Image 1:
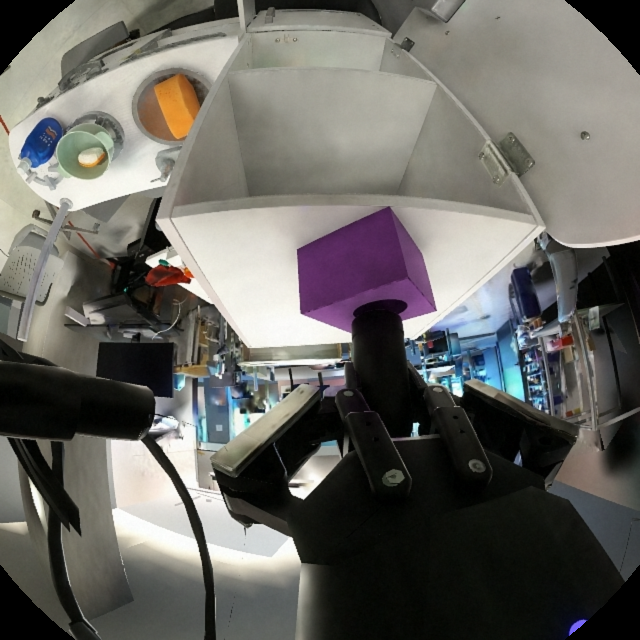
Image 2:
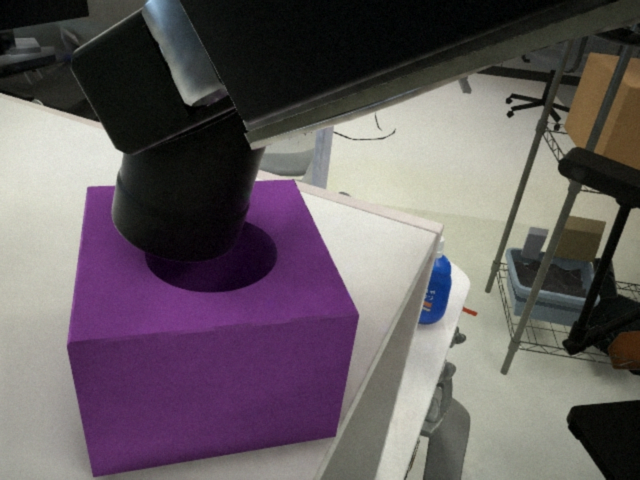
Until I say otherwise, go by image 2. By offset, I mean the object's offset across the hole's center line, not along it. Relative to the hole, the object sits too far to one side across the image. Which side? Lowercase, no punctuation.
left
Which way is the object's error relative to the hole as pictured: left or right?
Left
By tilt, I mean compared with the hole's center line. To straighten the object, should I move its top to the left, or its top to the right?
Top to the left
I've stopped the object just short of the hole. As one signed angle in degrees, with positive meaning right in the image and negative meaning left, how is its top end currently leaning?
13°
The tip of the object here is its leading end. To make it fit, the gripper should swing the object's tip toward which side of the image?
Right
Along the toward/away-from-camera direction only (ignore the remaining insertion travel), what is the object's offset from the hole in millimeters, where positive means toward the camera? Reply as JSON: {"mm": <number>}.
{"mm": -6.3}
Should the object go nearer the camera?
Yes
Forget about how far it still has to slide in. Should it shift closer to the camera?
Yes
